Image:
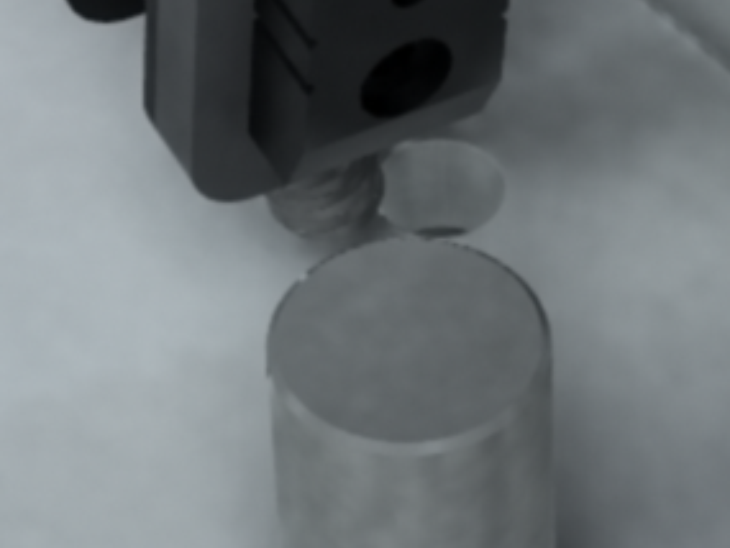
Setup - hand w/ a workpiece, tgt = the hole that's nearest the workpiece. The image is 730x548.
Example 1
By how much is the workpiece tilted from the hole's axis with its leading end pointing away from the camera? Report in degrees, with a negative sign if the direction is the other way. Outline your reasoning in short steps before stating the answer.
Leading end at [326, 192]
10 mm back along its center line: [294, 107]
If it were straight, that would be at [320, 91]
The difference has a component of 12.4 px toward the camera
At about 10.84 px/mm, that's 12.4 / 10.84 = 1.1 mm
Its top leans asin(1.1 / 10) = 6° that way, so its leading end points away from the camera
Final answer: +6
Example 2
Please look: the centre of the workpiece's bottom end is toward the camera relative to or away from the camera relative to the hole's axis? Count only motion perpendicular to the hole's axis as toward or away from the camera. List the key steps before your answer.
Leading end at [326, 192], hole at [438, 187]
Gap along the axis ≈ 2.2 mm
Pushed straight in, it lands at [328, 214]
Its miss has a component of 22.3 px toward the camera
Scale that way ≈ 10.77 px/mm
Offset = 22.3 / 10.77 = 2.1 mm
Final answer: toward
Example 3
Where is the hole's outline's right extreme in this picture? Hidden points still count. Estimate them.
[503, 184]
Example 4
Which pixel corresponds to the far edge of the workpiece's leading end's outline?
[323, 144]
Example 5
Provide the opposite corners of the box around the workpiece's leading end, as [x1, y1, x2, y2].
[268, 143, 385, 242]
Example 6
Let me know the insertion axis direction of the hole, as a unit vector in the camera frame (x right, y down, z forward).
[0.06, 0.72, 0.69]
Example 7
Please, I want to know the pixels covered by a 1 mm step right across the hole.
14.5
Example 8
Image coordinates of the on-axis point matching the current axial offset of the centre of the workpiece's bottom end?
[438, 165]
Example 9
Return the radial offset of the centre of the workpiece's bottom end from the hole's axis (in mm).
8.0 mm
